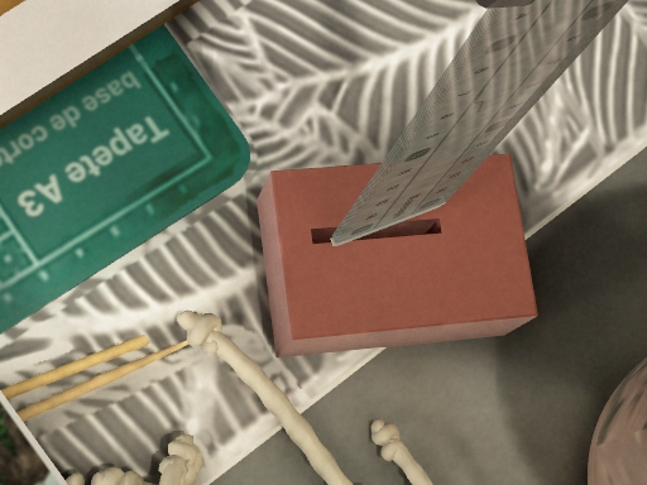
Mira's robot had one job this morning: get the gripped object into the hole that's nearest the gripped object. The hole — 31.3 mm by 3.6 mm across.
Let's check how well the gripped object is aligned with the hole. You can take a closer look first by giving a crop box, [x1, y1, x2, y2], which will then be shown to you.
[220, 70, 540, 390]
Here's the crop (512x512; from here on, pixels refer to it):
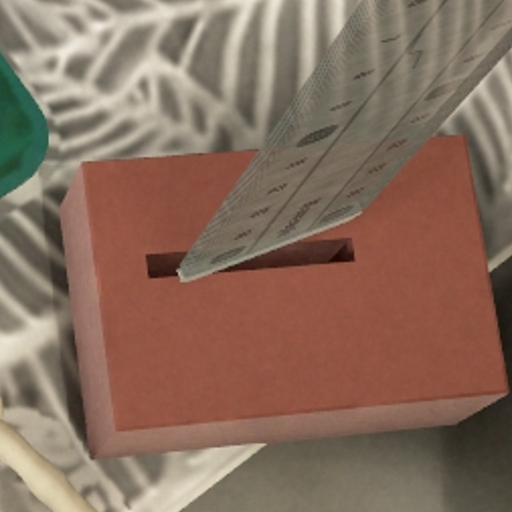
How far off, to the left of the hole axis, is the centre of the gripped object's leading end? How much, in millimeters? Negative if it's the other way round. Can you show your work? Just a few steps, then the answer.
Bottom at [266, 245], hole at [251, 257]
Gap along the axis ≈ 2.7 mm
Pushed straight in, it lands at [262, 250]
Its miss has a component of 11.0 px to the right
Scale that way ≈ 6.65 px/mm
Offset = 11.0 / 6.65 = 1.7 mm
Answer: -1.7
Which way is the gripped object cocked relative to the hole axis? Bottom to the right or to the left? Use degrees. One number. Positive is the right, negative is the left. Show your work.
Bottom at [266, 245]
50 mm back along its center line: [358, 131]
If it were straight, that would be at [357, 140]
The difference has a component of 1.5 px to the right
At about 7.85 px/mm, that's 1.5 / 7.85 = 0.2 mm
Its tail end leans asin(0.2 / 50) = 0° that way
Answer: 0
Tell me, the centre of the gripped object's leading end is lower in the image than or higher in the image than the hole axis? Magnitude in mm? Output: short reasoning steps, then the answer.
Bottom at [266, 245], hole at [251, 257]
Gap along the axis ≈ 2.7 mm
Pushed straight in, it lands at [262, 250]
Its miss has a component of 7.9 px toward the top of the picture
Scale that way ≈ 6.54 px/mm
Offset = 7.9 / 6.54 = 1.2 mm
Answer: 1.2 mm higher
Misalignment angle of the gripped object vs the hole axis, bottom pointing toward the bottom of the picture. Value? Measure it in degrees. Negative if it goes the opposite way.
1
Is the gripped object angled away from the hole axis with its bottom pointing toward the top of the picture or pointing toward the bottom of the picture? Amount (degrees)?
1 deg down
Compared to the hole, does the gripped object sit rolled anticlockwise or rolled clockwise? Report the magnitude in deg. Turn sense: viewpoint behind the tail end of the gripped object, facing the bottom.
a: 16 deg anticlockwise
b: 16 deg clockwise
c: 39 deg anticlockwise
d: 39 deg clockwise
a
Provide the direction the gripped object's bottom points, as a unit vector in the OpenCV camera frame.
[-0.18, 0.27, 0.95]
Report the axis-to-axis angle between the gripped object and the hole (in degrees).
1
